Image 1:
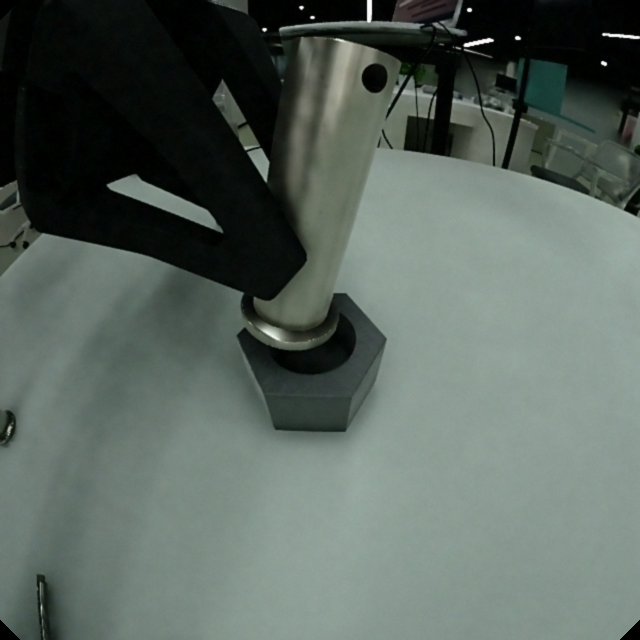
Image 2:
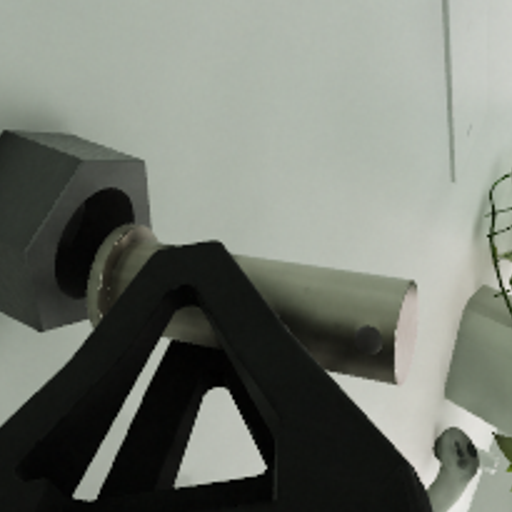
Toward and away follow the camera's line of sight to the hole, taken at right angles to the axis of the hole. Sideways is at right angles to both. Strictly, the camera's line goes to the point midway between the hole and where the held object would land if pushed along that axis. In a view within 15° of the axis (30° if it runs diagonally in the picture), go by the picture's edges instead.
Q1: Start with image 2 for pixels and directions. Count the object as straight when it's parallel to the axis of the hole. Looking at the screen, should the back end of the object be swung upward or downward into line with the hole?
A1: downward
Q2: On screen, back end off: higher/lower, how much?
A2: Higher, 12°
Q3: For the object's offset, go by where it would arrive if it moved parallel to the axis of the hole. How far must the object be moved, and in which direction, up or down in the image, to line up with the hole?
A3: 5.6 mm up
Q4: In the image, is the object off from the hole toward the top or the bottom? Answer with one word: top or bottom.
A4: bottom
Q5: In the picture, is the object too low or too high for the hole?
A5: It's too low in the picture.
